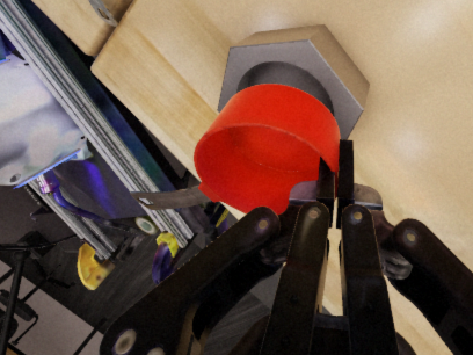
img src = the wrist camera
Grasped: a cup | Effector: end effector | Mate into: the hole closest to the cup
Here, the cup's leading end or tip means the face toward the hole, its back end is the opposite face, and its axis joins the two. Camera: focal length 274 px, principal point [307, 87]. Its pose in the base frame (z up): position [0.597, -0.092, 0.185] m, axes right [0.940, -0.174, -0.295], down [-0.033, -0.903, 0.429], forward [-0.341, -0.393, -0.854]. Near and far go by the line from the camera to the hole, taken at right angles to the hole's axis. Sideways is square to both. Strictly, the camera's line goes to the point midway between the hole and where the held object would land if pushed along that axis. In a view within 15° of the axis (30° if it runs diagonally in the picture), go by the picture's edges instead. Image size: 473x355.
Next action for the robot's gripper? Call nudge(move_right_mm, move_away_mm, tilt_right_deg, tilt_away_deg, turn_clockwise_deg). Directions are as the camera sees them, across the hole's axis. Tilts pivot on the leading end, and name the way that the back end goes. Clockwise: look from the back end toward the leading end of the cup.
nudge(-6.6, 7.6, -11, -3, 0)
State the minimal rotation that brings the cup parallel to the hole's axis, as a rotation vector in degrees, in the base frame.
[-9, -6, 0]
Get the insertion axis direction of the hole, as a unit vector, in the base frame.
[0.00, 0.00, -1.00]
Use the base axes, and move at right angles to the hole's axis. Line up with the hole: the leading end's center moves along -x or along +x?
-x
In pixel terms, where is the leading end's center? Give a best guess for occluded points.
[281, 131]
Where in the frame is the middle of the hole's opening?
[283, 110]
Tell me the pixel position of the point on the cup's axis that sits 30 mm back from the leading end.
[267, 171]
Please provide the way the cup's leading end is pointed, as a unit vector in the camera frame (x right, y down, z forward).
[0.16, -0.56, 0.81]
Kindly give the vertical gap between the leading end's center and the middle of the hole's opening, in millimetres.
26.6 mm
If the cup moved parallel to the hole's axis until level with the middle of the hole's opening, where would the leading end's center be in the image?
[295, 108]
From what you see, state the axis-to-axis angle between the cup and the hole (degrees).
11°
